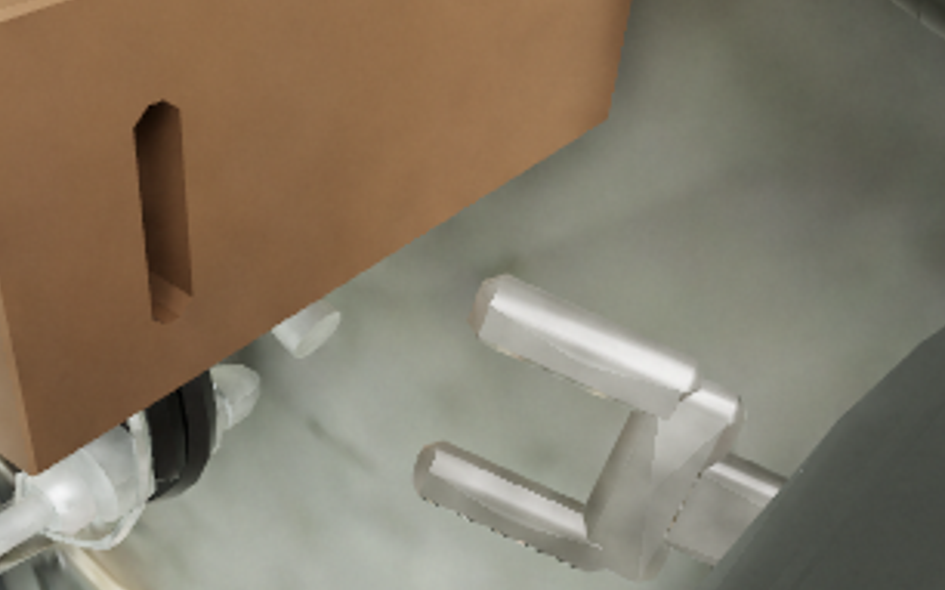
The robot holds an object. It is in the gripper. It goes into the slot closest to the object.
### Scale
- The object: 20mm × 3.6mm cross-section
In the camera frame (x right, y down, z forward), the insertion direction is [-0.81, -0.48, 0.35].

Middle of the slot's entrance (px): (165,219)
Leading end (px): (444,385)
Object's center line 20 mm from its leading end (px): (705,503)
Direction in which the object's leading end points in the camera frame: [-0.91, -0.41, 0.02]
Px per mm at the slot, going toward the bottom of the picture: 12.4
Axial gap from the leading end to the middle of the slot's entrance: 30.2 mm
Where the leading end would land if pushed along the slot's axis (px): (145,206)

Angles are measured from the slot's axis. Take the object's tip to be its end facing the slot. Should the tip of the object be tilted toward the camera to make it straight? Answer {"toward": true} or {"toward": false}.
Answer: {"toward": false}

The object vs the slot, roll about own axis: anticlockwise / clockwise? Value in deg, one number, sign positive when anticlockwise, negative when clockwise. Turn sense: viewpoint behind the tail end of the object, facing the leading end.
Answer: -8

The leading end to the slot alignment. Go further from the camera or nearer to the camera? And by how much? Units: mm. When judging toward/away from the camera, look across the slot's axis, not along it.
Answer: Further, 2.8 mm

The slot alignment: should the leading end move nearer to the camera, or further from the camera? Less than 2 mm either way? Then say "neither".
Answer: Further
